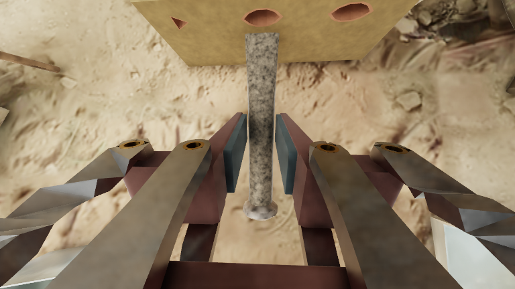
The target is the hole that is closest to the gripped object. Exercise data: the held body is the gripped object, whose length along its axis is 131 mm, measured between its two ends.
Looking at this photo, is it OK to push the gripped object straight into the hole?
Not yet. Swing the gripped object's back end 9° to the near side, pivoting on its leading end. Move the gripped object 0.40 cm to the far side. Then slide it straight in.
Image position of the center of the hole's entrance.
x=261, y=17
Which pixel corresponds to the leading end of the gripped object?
x=261, y=33
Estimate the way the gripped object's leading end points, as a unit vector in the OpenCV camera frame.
[0.01, -1.00, -0.09]
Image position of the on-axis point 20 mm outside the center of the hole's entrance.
x=261, y=44
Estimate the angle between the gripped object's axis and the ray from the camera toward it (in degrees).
59
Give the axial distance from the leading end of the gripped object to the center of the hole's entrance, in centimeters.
1.51
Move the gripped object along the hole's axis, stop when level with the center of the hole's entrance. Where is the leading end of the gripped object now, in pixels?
x=261, y=12
